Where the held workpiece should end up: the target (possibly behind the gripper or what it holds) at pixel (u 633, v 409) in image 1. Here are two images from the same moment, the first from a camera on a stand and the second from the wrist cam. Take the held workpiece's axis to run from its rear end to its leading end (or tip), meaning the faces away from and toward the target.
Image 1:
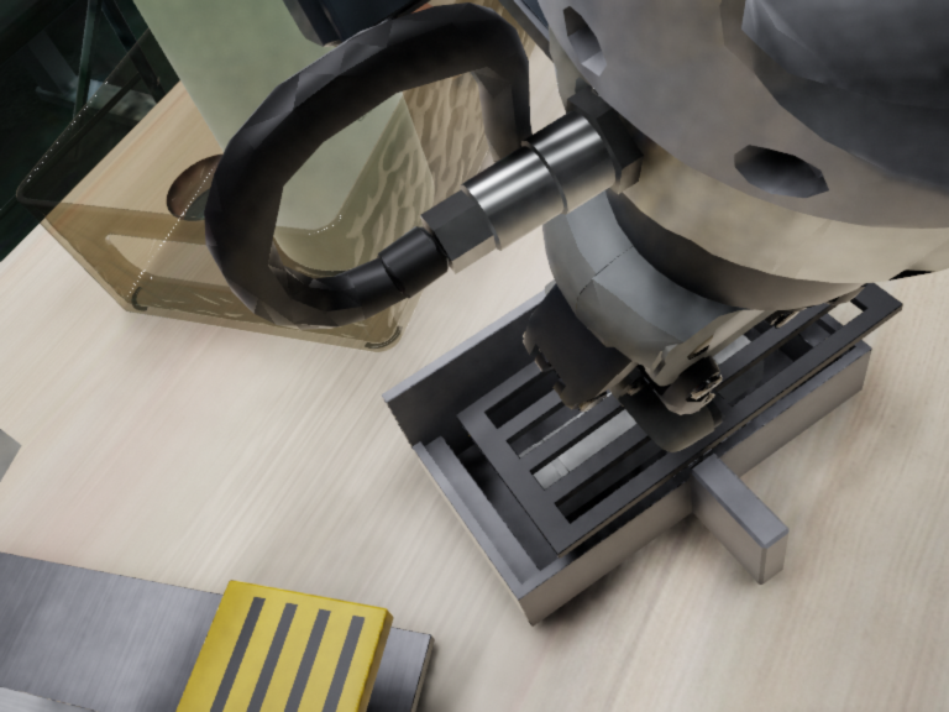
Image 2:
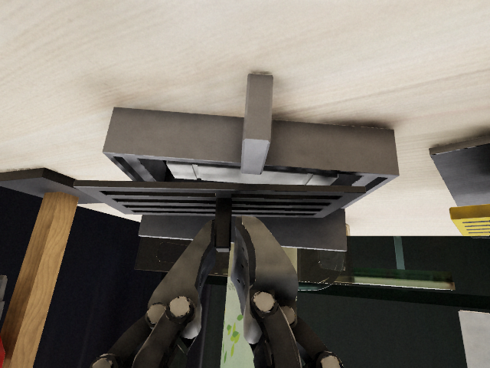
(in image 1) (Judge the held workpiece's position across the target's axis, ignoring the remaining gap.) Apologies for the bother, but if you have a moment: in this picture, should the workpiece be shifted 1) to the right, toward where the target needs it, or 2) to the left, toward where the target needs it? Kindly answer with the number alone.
2
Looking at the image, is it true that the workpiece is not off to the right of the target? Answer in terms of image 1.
No
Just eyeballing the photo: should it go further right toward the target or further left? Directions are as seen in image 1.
It should go further left.
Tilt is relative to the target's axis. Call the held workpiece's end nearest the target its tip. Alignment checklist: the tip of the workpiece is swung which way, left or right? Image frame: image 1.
right
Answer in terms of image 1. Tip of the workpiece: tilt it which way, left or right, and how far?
4° to the left
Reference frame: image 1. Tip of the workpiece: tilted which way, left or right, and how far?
4° to the right
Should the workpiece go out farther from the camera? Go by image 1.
No
